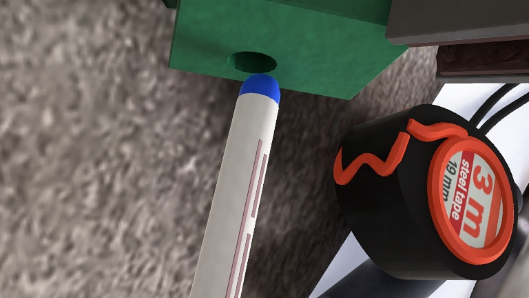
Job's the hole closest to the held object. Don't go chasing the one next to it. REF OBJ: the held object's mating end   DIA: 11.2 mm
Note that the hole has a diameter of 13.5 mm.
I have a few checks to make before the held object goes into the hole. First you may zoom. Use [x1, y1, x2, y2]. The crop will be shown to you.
[160, 0, 350, 190]
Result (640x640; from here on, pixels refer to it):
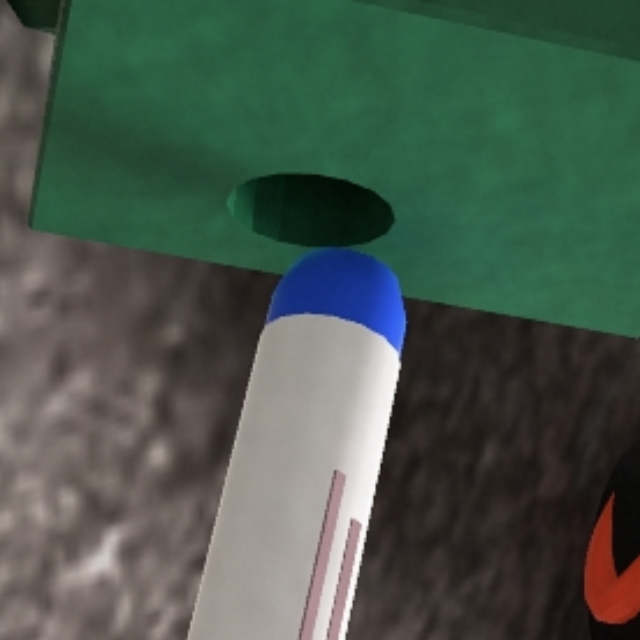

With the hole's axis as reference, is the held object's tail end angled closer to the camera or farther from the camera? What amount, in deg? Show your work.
If it were straight, the held object would be seen about 66° from end-on
It's seen about 59° from end-on
Its tail end leans 66 - 59 = 7° closer to the camera, so its leading end points farther from the camera
Answer: closer, 7°

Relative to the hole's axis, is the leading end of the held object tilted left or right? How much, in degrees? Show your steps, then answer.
Leading end at (350, 259)
20 mm back along its center line: (301, 478)
If it were straight, that would be at (328, 494)
The difference has a component of 28.1 px left
At about 12.85 px/mm, that's 28.1 / 12.85 = 2.2 mm
Its tail end leans asin(2.2 / 20) = 6° that way, so its leading end points right
Answer: right, 6°

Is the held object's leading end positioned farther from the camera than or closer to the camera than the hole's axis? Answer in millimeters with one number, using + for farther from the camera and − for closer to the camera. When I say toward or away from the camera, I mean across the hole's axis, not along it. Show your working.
Leading end at (350, 259), hole at (310, 212)
Gap along the axis ≈ 2.9 mm
Pushed straight in, it lands at (353, 227)
Its miss has a component of 10.7 px farther from the camera
Scale that way ≈ 5.27 px/mm
Offset = 10.7 / 5.27 = 2.0 mm
Answer: +2.0

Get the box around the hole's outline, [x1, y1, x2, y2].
[226, 173, 395, 247]

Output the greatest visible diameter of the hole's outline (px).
170 px

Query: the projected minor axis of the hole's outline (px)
73 px

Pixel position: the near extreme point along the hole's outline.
(313, 173)

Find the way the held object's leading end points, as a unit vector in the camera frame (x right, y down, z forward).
[0.19, -0.90, 0.40]
